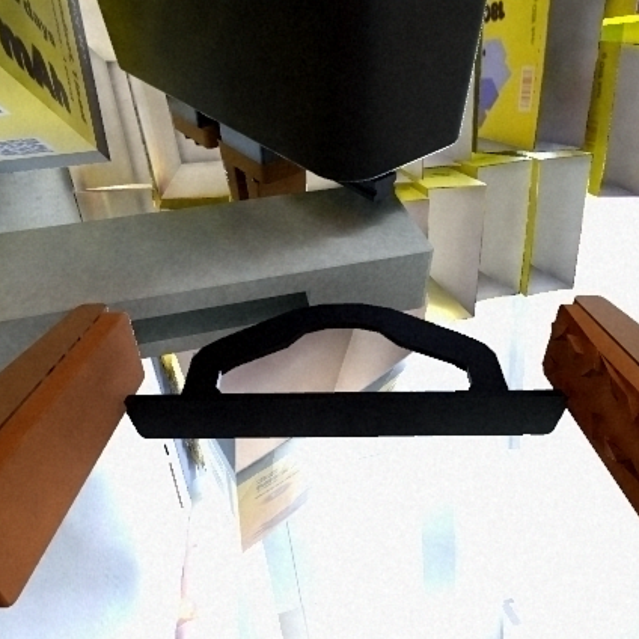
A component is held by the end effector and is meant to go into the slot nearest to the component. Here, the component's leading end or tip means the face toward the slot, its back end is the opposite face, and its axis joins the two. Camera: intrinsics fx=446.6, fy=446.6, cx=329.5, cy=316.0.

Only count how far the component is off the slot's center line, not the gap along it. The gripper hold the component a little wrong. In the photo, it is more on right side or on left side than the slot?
Right side
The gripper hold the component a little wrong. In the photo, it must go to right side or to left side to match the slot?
Left side
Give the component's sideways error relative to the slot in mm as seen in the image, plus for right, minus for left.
+31 mm
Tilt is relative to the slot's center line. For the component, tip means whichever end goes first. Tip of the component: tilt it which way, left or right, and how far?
14° to the left
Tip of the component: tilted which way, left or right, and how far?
14° to the right
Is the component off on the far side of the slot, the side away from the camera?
No
